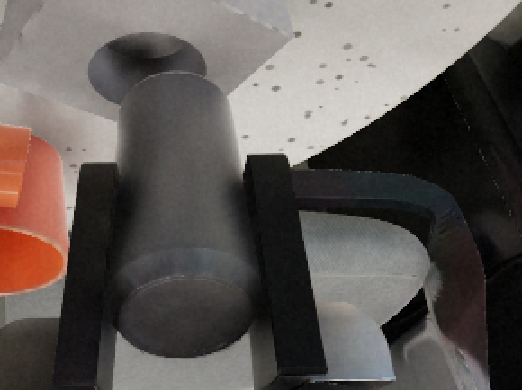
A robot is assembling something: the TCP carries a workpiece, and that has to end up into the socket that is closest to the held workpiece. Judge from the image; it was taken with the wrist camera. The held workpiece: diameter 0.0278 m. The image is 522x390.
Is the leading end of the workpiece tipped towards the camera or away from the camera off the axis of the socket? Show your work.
If it were straight, the workpiece would be seen about 54° from end-on
It's seen about 39° from end-on
Its back end leans 54 - 39 = 15° towards the camera, so its leading end points away from the camera
So: Away
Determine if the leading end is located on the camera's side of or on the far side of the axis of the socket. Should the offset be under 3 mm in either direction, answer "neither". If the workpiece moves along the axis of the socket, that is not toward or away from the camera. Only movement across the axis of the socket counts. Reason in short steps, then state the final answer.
Leading end at [174, 109], socket at [147, 73]
Gap along the axis ≈ 10.2 mm
Pushed straight in, it lands at [173, 77]
Its miss has a component of 4.7 px away from the camera
Scale that way ≈ 2.49 px/mm
Offset = 4.7 / 2.49 = 1.9 mm
So: neither
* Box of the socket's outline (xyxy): [87, 32, 206, 109]
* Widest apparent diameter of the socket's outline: 119 px
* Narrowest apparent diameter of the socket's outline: 76 px
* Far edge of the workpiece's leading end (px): [175, 147]
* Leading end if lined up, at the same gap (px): [148, 105]
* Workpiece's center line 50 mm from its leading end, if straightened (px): [186, 329]
